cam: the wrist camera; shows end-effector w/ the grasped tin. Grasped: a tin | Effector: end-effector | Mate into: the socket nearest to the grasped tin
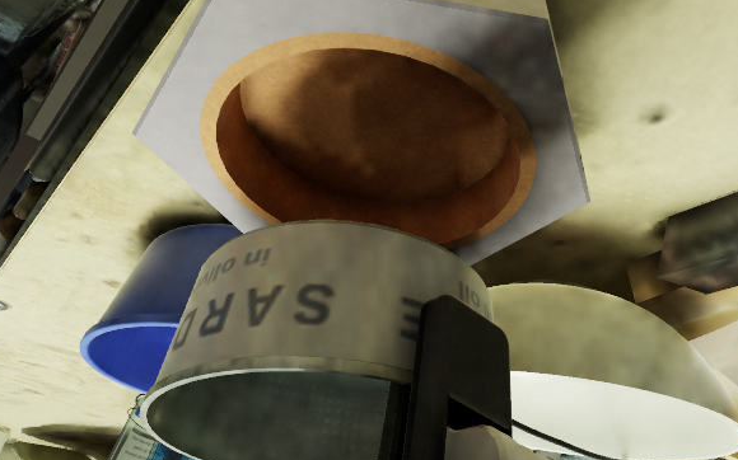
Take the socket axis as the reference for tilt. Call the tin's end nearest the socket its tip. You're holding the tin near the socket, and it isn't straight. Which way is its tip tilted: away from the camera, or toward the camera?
away
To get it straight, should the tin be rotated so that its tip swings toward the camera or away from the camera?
Toward the camera
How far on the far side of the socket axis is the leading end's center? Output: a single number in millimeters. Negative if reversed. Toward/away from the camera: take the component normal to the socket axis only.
30
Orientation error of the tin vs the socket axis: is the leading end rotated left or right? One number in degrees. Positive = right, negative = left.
-1
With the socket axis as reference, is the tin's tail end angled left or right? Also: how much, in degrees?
Right, 1 degree
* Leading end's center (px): [349, 303]
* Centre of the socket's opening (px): [369, 170]
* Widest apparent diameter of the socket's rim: 306 px
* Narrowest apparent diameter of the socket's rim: 196 px
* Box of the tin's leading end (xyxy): [202, 217, 489, 362]
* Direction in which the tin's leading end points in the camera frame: [0.02, -0.68, 0.73]
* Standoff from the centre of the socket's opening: 26 mm
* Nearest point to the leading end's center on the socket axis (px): [354, 250]
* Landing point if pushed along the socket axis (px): [362, 228]
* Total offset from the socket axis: 30 mm
